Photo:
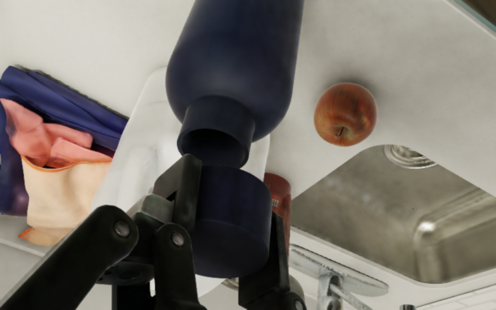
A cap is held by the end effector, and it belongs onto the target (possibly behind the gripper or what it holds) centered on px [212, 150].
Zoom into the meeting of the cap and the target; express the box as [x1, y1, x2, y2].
[130, 20, 420, 310]
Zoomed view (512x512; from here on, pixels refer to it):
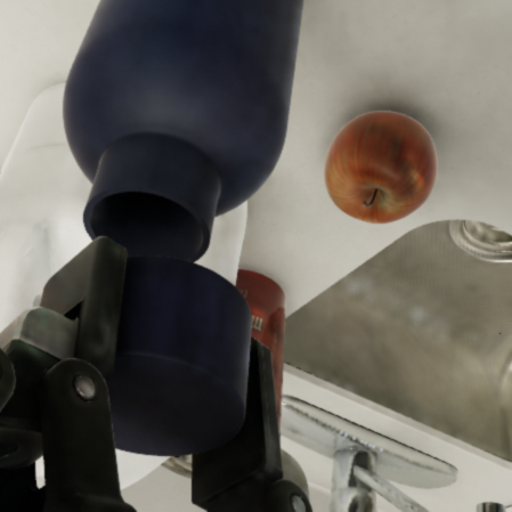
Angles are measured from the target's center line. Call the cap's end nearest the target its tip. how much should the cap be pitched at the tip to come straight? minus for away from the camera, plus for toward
+5°
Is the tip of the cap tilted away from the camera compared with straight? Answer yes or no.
yes
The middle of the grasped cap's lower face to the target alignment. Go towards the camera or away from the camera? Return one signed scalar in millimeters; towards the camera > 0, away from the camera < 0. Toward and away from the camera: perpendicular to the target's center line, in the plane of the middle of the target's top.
-15
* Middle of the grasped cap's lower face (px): (162, 313)
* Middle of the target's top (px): (146, 231)
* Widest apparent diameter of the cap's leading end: 179 px
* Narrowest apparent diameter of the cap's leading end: 108 px
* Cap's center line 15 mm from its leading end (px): (153, 366)
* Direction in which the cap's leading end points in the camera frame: [0.10, -0.72, 0.68]
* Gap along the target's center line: 35 mm
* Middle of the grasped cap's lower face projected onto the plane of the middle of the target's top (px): (187, 205)
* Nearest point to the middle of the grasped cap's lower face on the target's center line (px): (118, 335)
